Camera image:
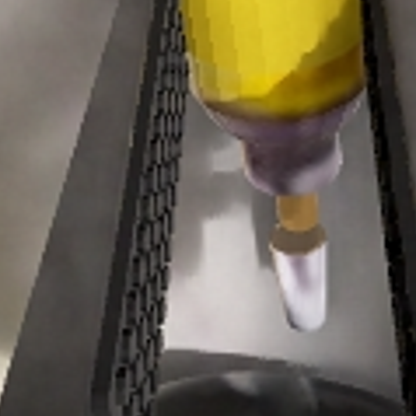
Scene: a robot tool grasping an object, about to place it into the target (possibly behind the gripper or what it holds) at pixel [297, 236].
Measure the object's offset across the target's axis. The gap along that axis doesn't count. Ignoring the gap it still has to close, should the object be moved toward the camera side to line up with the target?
No
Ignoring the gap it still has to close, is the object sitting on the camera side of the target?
Yes
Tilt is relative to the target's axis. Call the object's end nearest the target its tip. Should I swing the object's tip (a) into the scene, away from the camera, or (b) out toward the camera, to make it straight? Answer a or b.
b
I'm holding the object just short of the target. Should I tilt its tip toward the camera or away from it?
Toward the camera.
